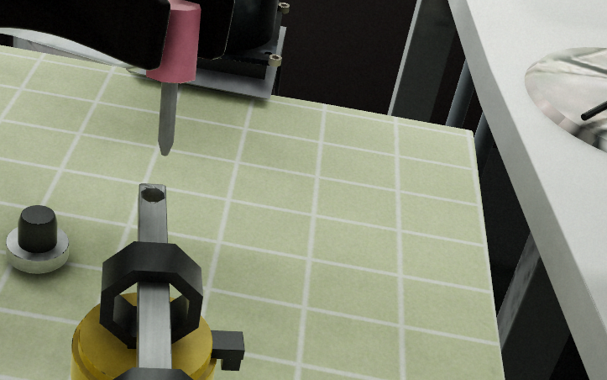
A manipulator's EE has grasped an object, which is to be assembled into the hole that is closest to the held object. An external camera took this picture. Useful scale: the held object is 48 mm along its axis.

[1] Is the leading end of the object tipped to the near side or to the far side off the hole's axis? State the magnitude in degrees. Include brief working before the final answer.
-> If it were straight, the object would be seen about 57° from end-on
It's seen about 70° from end-on
Its top leans 70 - 57 = 13° to the far side, so its leading end points to the near side
=> 13 degrees to the near side
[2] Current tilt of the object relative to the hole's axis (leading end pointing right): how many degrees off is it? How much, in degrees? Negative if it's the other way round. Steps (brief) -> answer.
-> Leading end at (164, 155)
30 mm back along its center line: (171, 63)
If it were straight, that would be at (173, 71)
The difference has a component of 3.1 px left
At about 3.31 px/mm, that's 3.1 / 3.31 = 0.9 mm
Its top leans asin(0.9 / 30) = 2° that way, so its leading end points right
=> 2
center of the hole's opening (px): (152, 195)
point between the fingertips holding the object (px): (192, 30)
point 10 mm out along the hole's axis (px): (155, 169)
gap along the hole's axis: 15.8 mm
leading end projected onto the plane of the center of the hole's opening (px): (160, 195)
